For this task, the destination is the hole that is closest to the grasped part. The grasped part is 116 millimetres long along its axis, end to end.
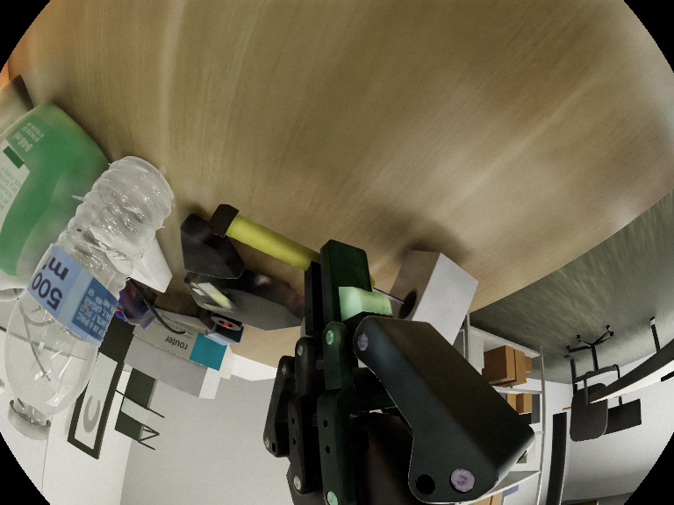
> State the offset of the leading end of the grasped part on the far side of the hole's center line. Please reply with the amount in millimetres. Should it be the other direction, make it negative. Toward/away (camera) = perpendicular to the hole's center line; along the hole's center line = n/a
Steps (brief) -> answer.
Leading end at [405, 303], hole at [407, 305]
Gap along the axis ≈ 0.1 mm
Pushed straight in, it lands at [405, 303]
Its miss has a component of 2.7 px farther from the camera
Scale that way ≈ 1.06 px/mm
Offset = 2.7 / 1.06 = 2.5 mm
=> 2.5

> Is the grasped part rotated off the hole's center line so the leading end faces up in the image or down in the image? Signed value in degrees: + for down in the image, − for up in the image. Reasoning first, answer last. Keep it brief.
Leading end at [405, 303]
50 mm back along its center line: [337, 273]
If it were straight, that would be at [337, 268]
The difference has a component of 3.9 px down in the image
At about 1.97 px/mm, that's 3.9 / 1.97 = 2.0 mm
Its rear end leans asin(2.0 / 50) = 2° that way, so its leading end points up in the image
=> -2

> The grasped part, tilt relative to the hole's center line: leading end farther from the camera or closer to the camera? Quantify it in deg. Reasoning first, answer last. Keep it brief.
Leading end at [405, 303]
50 mm back along its center line: [337, 273]
If it were straight, that would be at [337, 268]
The difference has a component of 1.8 px closer to the camera
At about 0.78 px/mm, that's 1.8 / 0.78 = 2.3 mm
Its rear end leans asin(2.3 / 50) = 3° that way, so its leading end points farther from the camera
=> farther, 3°

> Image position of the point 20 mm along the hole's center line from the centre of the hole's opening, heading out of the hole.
[383, 292]

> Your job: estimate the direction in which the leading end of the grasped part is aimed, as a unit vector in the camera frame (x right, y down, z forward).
[0.82, 0.41, 0.41]

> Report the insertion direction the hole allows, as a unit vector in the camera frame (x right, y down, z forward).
[0.82, 0.45, 0.36]
